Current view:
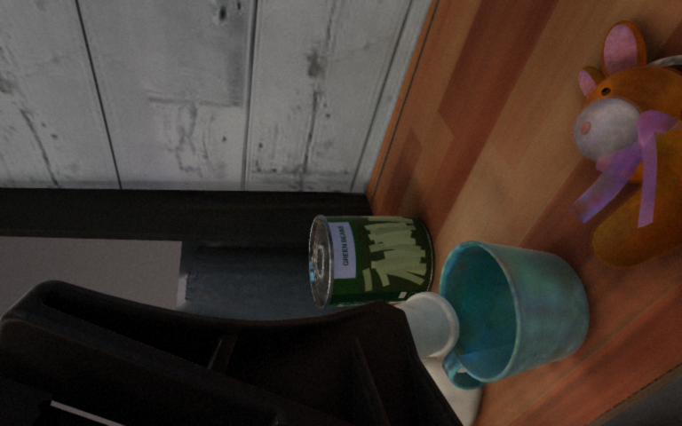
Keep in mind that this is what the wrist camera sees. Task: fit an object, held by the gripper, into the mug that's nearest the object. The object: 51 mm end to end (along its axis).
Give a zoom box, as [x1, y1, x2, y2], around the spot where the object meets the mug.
[370, 196, 600, 426]
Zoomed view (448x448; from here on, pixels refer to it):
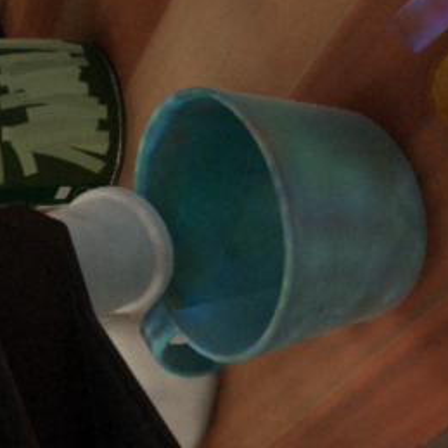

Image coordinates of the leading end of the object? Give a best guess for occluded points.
[118, 246]

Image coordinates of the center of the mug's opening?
[198, 220]

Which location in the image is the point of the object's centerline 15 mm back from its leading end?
[85, 260]

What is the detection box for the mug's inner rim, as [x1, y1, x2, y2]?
[135, 94, 283, 354]

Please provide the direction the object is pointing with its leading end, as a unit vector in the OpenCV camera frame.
[0.68, -0.01, 0.74]

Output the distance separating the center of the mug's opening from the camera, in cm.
19.5 cm

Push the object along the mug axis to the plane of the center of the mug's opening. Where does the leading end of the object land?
[148, 244]

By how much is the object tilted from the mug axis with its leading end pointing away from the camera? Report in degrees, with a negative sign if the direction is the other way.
30.3

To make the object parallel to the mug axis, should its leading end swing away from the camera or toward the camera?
Toward

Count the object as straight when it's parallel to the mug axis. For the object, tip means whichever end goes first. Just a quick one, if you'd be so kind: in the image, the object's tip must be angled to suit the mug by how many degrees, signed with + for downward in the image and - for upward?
+8.7°

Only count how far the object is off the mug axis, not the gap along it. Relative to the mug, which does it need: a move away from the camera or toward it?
toward

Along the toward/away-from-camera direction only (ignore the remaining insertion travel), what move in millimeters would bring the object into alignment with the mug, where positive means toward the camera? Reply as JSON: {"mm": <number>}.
{"mm": 24}
